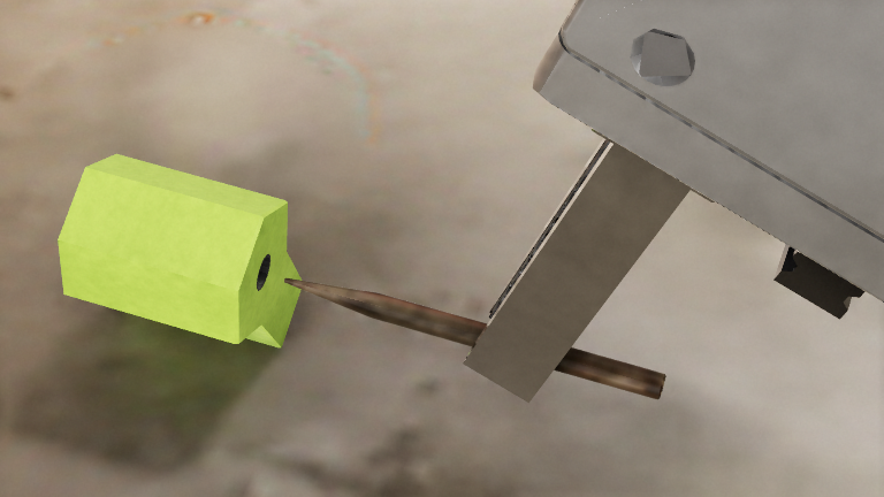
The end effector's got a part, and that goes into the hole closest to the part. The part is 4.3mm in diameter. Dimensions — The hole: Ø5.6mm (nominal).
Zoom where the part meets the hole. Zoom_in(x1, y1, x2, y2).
zoom_in(170, 170, 470, 470)
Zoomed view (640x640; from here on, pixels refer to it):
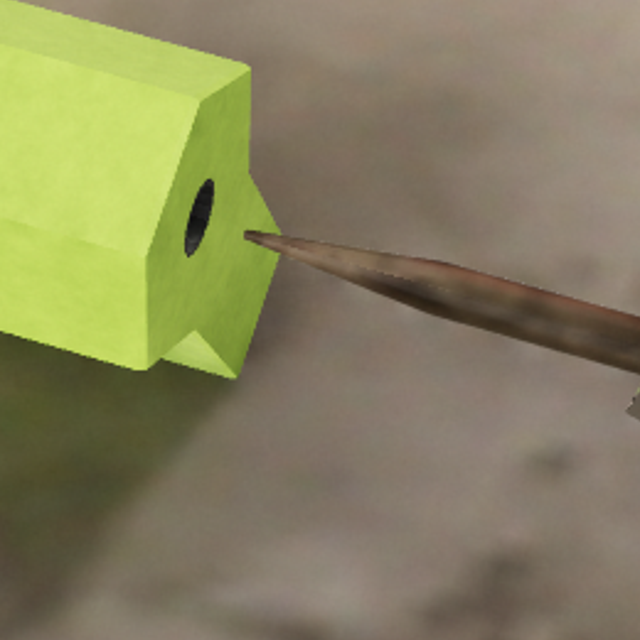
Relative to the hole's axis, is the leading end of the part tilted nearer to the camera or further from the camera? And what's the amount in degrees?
Further, 1°
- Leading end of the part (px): (245, 234)
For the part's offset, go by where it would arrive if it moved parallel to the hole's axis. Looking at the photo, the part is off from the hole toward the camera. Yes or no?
Yes
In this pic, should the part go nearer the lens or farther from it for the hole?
Farther
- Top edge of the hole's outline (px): (209, 183)
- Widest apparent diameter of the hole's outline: 70 px
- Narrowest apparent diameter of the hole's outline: 18 px
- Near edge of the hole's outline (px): (190, 215)
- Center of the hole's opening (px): (199, 217)
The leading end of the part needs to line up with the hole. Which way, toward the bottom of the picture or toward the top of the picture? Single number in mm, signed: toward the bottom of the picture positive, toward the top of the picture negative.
0
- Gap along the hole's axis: 5 mm
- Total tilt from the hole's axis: 1°
